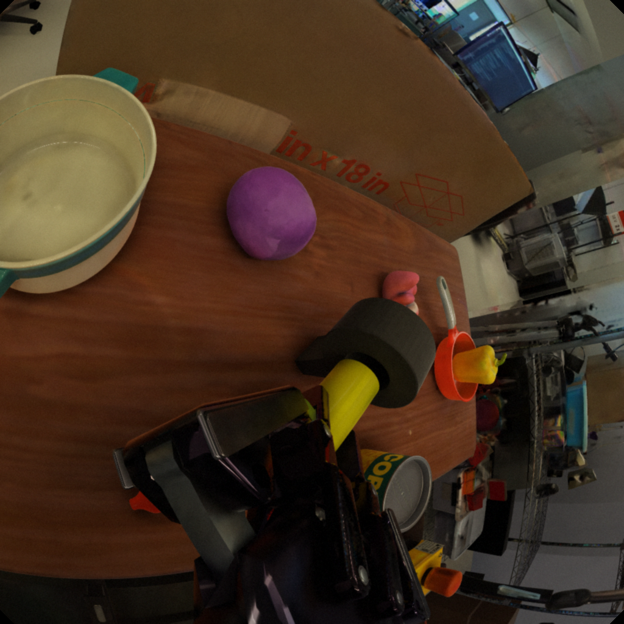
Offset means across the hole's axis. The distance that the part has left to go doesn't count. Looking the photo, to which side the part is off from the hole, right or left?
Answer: Left
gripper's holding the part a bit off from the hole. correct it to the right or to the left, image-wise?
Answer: to the right
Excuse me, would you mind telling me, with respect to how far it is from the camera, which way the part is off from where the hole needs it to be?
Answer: Too far from the camera
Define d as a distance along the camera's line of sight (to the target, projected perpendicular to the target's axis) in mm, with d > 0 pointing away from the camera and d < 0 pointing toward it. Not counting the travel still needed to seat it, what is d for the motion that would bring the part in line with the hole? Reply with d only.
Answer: -3.1
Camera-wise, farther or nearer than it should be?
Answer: Farther
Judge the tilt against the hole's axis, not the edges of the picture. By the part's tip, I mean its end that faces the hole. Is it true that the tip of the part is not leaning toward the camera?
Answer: Yes
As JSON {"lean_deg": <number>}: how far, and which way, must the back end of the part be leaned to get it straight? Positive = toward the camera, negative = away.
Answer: {"lean_deg": -3}
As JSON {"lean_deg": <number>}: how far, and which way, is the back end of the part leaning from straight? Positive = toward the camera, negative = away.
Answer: {"lean_deg": 3}
